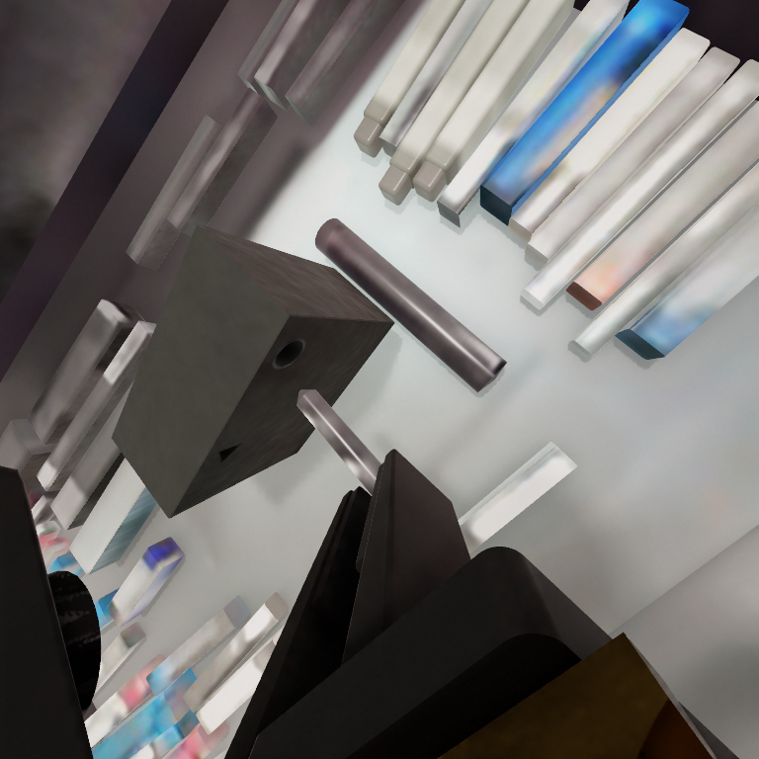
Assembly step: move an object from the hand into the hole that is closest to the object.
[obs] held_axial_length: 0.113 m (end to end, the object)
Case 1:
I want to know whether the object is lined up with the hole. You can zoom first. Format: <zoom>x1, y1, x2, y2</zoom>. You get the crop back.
<zoom>190, 290, 370, 470</zoom>
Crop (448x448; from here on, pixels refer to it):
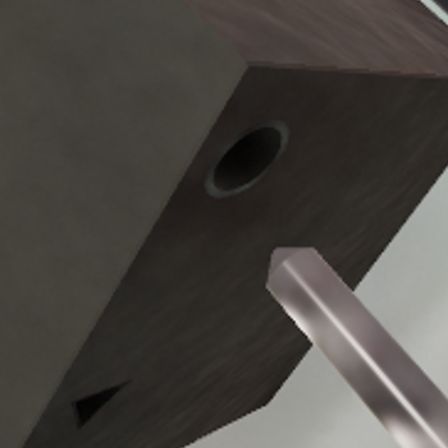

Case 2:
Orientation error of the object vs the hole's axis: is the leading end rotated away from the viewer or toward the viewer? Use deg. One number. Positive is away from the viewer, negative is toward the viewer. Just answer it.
0

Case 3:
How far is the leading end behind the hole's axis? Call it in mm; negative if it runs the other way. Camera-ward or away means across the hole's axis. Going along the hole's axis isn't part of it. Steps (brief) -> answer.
Leading end at (275, 250), hole at (248, 159)
Gap along the axis ≈ 11.6 mm
Pushed straight in, it lands at (220, 192)
Its miss has a component of 6.6 px away from the viewer
Scale that way ≈ 3.46 px/mm
Offset = 6.6 / 3.46 = 1.9 mm
Final answer: 1.9
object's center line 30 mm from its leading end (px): (424, 421)
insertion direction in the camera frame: [-0.70, -0.68, 0.23]
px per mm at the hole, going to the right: 7.5
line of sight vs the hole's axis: 63 degrees
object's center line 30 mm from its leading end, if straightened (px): (431, 415)
